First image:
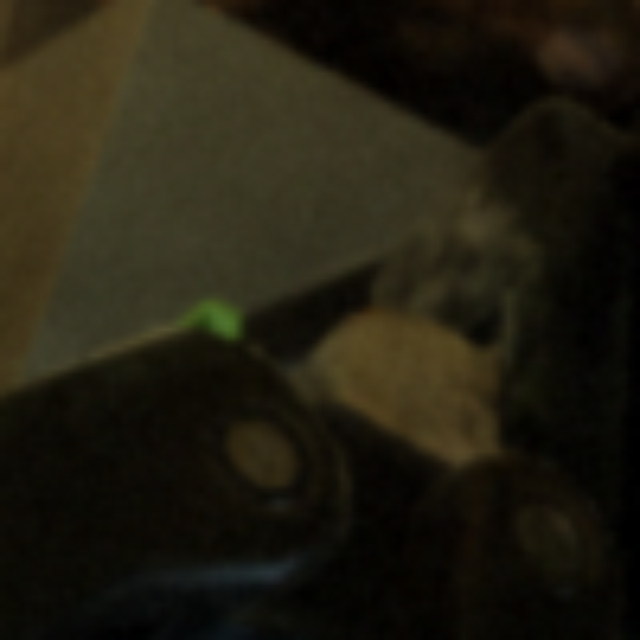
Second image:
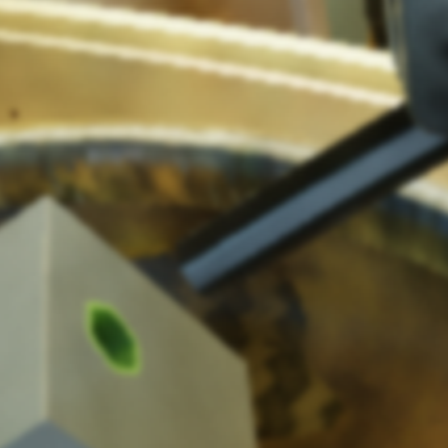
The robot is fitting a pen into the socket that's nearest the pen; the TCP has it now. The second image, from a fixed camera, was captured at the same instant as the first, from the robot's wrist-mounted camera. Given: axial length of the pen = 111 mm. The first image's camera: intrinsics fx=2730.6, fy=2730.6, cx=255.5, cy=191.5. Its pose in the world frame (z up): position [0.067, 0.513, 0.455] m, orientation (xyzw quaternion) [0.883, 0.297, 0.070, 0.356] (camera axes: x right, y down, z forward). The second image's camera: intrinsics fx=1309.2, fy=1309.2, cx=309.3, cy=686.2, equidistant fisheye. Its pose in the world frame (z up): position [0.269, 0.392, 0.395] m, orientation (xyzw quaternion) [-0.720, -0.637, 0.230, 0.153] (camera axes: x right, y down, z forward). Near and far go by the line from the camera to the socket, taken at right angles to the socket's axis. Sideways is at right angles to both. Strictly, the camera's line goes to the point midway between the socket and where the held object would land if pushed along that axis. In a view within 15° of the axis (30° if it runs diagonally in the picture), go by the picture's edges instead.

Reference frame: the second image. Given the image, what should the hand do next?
Move the pen 1.6 mm toward the bottom of the picture. Then slide it straight in.
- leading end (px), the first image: [282, 341]
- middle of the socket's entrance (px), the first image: [220, 360]
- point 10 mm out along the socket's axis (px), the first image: [275, 341]
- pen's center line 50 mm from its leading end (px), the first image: [628, 209]
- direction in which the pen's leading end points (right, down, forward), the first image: [-0.45, 0.22, 0.86]
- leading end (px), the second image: [196, 271]
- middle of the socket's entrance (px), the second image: [113, 338]
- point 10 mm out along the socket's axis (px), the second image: [178, 298]
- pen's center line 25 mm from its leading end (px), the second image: [377, 160]
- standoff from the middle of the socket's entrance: 13.7 mm
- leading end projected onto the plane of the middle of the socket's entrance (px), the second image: [107, 326]
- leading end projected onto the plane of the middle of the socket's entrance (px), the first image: [205, 367]
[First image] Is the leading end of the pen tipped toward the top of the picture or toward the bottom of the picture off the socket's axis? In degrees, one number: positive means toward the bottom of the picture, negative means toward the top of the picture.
1
